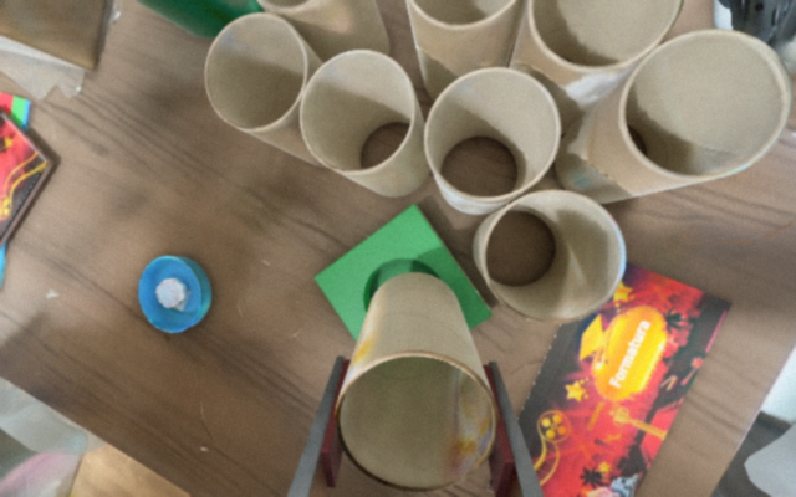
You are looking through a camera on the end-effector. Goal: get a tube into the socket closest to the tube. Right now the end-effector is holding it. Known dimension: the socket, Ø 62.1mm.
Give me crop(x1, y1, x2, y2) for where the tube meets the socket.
crop(250, 187, 560, 497)
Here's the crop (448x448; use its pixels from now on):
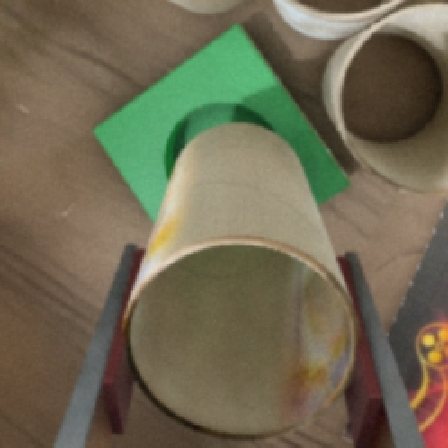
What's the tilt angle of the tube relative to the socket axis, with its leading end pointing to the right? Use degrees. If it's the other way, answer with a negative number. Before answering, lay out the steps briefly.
Leading end at (238, 186)
50 mm back along its center line: (238, 246)
If it were straight, that would be at (218, 221)
The difference has a component of 20.0 px to the right
At about 2.8 px/mm, that's 20.0 / 2.8 = 7.1 mm
Its back end leans asin(7.1 / 50) = 8° that way, so its leading end points to the left
Answer: -8
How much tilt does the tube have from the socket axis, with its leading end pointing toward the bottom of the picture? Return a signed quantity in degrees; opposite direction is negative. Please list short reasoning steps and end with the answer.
Leading end at (238, 186)
50 mm back along its center line: (238, 246)
If it were straight, that would be at (218, 221)
The difference has a component of 24.6 px toward the bottom of the picture
At about 2.79 px/mm, that's 24.6 / 2.79 = 8.8 mm
Its back end leans asin(8.8 / 50) = 10° that way, so its leading end points toward the top of the picture
Answer: -10
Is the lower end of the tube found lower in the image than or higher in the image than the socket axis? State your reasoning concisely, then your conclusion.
Leading end at (238, 186), socket at (222, 162)
Gap along the axis ≈ 21.3 mm
Pushed straight in, it lands at (243, 175)
Its miss has a component of 12.4 px toward the bottom of the picture
Scale that way ≈ 1.95 px/mm
Offset = 12.4 / 1.95 = 6.4 mm
Answer: Lower
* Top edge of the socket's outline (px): (222, 101)
